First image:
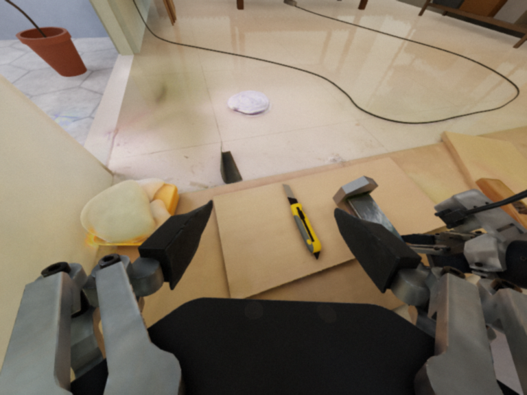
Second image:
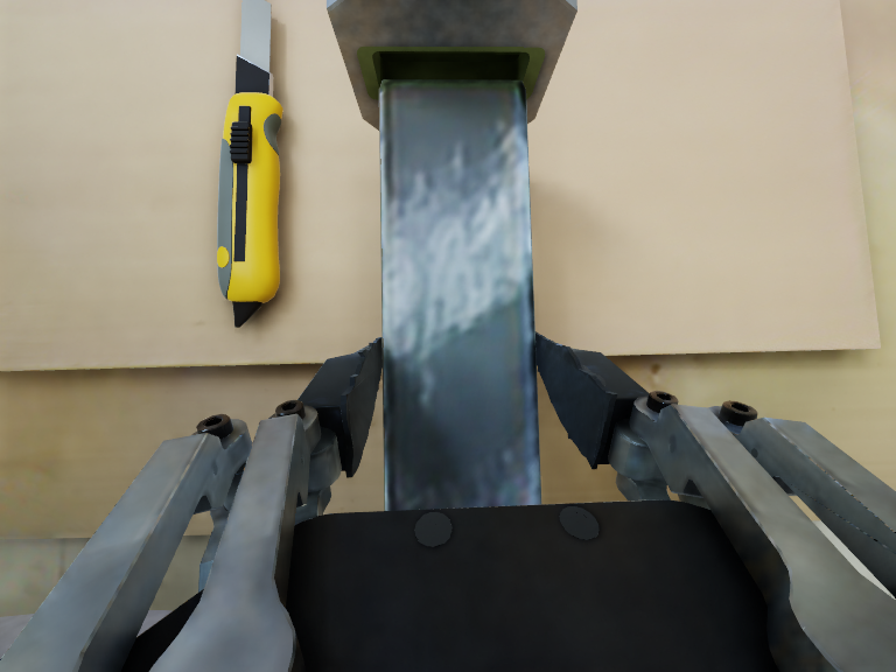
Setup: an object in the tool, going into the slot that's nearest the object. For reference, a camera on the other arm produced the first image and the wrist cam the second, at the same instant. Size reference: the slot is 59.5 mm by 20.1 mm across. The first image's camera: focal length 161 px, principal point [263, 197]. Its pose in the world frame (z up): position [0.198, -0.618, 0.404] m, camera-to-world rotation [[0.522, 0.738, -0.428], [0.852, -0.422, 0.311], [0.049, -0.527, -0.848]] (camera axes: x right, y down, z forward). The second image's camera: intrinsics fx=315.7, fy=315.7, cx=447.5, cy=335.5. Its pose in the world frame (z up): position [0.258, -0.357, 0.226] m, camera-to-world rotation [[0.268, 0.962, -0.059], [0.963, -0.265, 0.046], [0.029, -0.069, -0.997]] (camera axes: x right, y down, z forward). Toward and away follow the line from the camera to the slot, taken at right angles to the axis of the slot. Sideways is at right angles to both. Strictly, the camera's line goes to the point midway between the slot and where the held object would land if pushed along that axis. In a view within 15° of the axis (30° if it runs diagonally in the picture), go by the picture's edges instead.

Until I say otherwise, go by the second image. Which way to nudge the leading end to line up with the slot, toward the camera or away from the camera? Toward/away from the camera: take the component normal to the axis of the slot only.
toward
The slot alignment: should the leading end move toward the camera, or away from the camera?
toward
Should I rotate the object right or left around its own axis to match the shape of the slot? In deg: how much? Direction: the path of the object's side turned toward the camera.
left, 0.7 deg
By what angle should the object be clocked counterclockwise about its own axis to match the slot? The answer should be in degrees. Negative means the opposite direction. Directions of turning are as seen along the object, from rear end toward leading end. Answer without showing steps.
0.7
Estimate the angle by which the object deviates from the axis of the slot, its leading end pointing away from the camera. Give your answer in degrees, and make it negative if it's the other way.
-1.0
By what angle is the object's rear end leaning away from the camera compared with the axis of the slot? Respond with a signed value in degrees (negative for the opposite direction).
1.0
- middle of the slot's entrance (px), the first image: [356, 195]
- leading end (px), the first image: [356, 198]
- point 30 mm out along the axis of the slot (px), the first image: [364, 207]
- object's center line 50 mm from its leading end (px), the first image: [369, 217]
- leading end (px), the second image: [451, 94]
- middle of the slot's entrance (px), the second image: [450, 75]
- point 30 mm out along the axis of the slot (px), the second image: [452, 147]
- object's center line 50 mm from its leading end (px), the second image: [454, 210]
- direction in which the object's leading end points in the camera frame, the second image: [-0.02, -1.00, 0.05]
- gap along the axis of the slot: 2.0 mm
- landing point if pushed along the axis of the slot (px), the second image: [451, 89]
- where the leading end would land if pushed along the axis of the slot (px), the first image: [355, 197]
